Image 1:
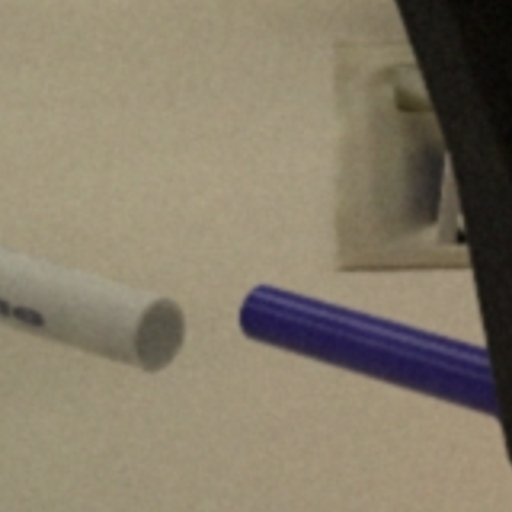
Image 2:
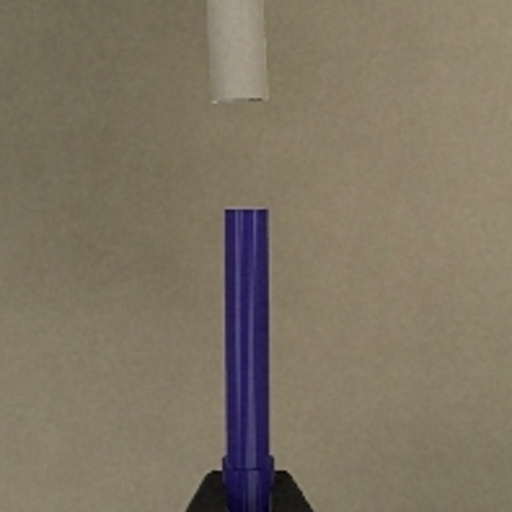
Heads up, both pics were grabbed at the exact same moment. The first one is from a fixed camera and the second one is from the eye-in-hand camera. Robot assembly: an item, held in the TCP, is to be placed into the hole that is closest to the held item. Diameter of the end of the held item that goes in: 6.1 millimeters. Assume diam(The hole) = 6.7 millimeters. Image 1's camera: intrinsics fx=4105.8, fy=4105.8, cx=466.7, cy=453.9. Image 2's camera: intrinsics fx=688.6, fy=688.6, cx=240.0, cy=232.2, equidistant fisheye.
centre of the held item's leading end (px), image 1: (260, 312)
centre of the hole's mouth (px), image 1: (158, 335)
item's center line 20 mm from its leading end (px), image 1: (398, 354)
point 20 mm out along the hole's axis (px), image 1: (295, 379)
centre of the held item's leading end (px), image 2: (246, 208)
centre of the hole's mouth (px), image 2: (239, 100)
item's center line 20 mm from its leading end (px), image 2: (247, 352)
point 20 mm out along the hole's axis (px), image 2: (246, 238)
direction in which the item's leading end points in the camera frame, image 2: [-0.01, -1.00, -0.09]
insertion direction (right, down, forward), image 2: [-0.05, -0.99, -0.11]
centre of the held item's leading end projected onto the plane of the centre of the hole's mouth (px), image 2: (240, 97)
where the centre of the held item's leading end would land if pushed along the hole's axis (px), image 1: (156, 281)
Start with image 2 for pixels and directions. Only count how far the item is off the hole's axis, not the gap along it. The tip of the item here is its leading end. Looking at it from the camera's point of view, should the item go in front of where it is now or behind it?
behind
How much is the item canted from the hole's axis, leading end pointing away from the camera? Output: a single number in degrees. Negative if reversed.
1.4
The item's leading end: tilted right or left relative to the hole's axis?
right
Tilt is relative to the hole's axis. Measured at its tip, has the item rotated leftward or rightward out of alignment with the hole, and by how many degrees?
Rightward, 2.2°
